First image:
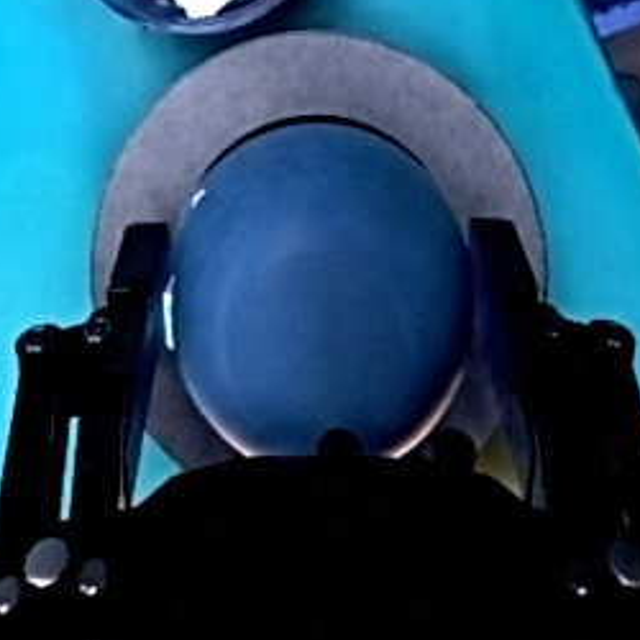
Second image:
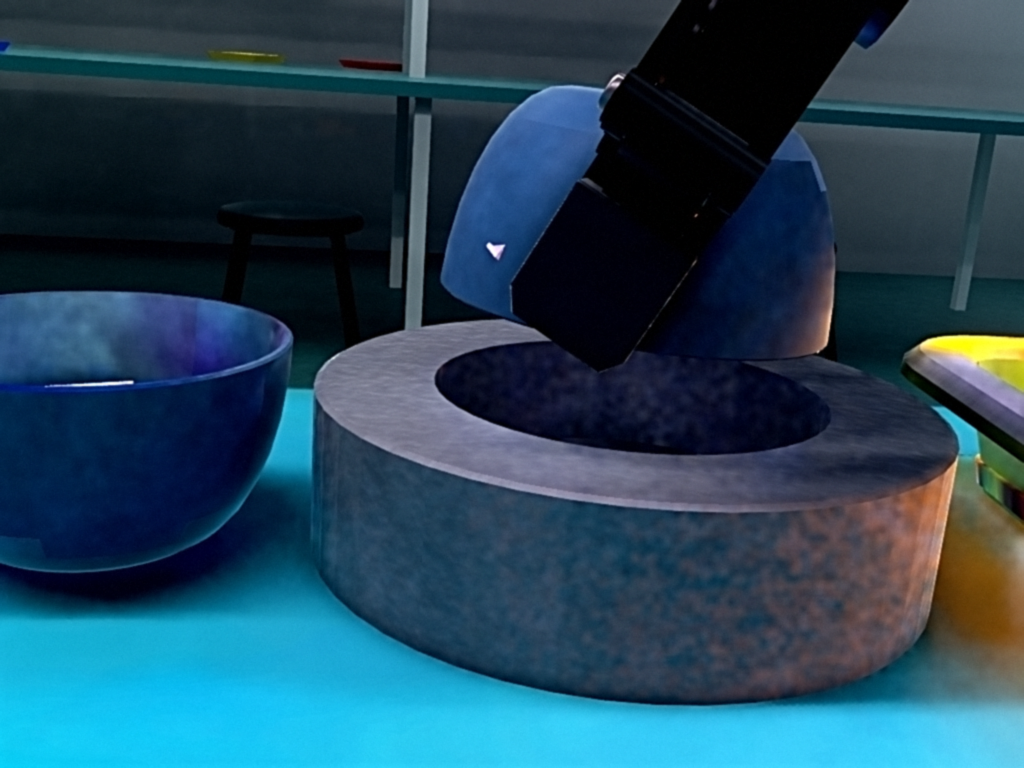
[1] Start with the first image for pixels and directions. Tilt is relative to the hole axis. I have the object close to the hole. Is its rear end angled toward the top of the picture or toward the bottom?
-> Bottom
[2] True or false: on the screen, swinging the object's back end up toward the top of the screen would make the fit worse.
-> False
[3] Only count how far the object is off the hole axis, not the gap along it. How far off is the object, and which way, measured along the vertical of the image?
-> 1 mm toward the top
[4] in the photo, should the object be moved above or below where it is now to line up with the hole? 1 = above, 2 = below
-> 2
